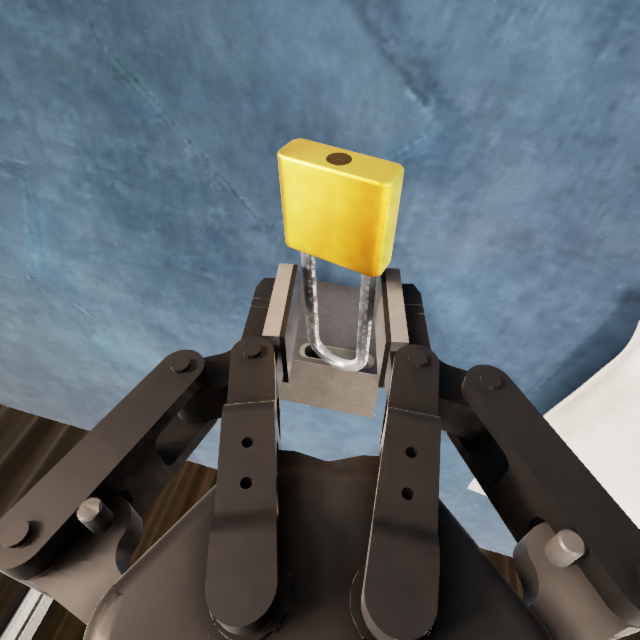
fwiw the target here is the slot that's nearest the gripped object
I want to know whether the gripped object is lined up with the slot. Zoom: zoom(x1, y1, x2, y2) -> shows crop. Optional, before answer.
zoom(220, 130, 490, 400)
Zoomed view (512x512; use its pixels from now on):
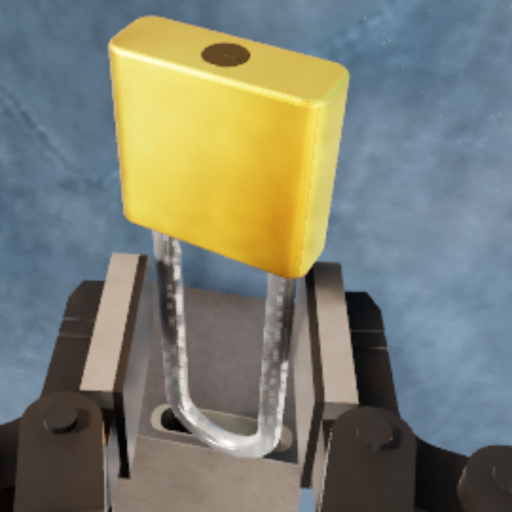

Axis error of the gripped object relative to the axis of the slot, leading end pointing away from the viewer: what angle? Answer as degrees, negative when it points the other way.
+1

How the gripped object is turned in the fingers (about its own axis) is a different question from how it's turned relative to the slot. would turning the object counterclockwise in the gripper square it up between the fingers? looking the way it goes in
yes

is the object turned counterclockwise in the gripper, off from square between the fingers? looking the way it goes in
no
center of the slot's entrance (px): (221, 426)
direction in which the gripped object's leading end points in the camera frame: [0.01, 0.66, 0.75]

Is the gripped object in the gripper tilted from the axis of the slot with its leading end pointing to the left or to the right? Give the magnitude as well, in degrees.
right, 1 deg
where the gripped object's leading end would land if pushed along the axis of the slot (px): (221, 452)
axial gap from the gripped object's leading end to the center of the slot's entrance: 0.23 cm
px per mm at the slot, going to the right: 4.0
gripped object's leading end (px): (221, 446)
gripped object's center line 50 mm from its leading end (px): (226, 295)
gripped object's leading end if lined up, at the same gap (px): (221, 421)

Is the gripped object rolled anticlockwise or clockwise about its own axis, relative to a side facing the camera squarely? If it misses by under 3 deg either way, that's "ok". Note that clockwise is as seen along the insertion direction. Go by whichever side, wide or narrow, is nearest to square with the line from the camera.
clockwise

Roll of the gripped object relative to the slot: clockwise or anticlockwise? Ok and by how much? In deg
clockwise, 17 deg

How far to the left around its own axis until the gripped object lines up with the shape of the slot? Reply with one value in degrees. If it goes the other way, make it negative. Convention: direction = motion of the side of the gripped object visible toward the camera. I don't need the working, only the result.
-17

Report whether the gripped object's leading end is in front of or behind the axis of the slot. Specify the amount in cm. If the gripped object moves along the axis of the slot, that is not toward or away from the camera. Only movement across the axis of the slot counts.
in front, 0.77 cm

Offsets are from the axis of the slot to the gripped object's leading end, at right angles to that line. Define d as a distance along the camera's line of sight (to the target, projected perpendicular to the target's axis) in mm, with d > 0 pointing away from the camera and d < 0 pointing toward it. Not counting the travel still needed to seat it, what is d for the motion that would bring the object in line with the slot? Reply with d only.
7.7
